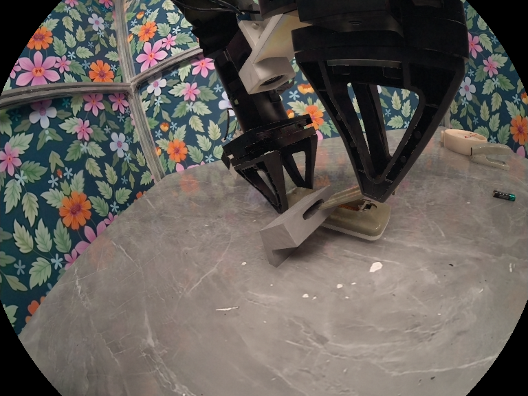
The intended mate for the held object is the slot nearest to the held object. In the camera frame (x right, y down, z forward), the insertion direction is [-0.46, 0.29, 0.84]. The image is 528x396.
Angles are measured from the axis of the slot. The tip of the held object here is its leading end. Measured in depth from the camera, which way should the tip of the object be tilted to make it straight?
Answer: Toward the camera
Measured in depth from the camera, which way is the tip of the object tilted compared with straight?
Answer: Away from the camera
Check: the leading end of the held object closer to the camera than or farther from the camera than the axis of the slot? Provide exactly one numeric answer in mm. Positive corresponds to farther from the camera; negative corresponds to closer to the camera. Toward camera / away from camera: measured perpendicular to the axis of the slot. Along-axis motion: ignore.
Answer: 10.6
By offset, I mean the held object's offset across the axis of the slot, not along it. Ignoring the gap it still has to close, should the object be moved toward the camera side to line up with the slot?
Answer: Yes
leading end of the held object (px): (326, 202)
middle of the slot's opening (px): (314, 208)
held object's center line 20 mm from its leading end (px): (345, 195)
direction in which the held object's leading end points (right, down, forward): [-0.41, 0.23, 0.88]
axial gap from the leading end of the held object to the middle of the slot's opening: 4.5 mm
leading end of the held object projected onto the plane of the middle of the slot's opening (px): (322, 203)
